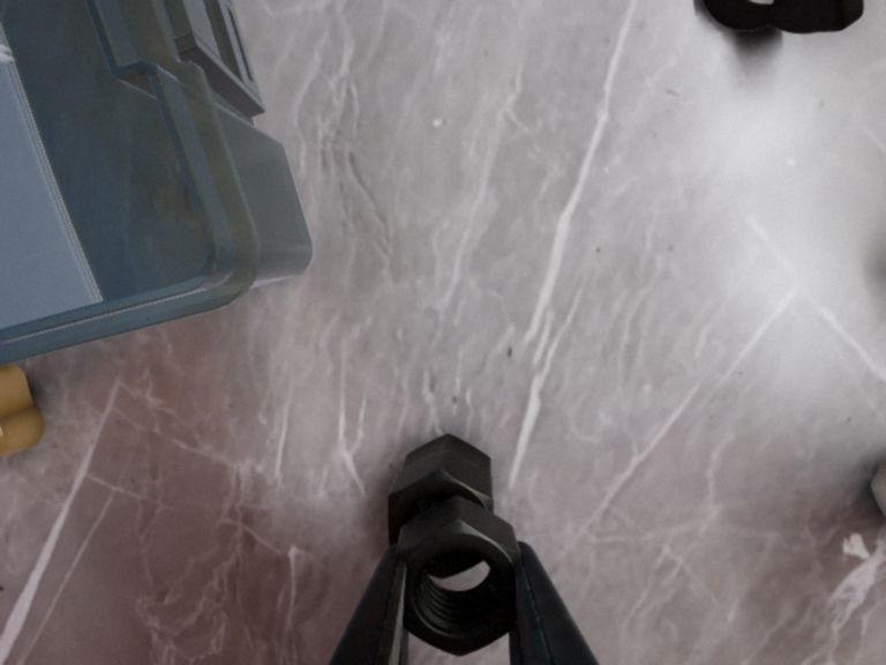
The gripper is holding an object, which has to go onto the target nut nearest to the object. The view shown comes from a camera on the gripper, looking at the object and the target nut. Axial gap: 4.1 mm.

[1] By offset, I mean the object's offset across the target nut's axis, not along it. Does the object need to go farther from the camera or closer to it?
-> Closer to the camera, by 3.0 mm.

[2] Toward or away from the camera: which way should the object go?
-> Toward the camera

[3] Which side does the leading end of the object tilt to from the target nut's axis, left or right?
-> left

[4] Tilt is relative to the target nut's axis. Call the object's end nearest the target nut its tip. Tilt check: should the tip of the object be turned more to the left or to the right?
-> right

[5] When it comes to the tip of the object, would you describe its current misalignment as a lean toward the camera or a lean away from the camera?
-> Away

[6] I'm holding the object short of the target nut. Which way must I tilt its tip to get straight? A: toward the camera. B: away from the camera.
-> A

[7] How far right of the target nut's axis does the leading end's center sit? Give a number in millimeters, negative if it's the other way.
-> 4.5

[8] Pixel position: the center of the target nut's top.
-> (439, 528)

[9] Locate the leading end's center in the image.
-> (457, 554)

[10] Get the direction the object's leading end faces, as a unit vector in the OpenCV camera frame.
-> [0.01, -0.06, 1.00]

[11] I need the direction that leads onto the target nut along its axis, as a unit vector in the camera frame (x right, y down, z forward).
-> [0.09, -0.15, 0.98]

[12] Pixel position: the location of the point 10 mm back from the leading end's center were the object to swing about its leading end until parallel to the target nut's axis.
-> (454, 587)

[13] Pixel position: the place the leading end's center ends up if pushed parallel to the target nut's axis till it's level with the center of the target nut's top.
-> (458, 543)
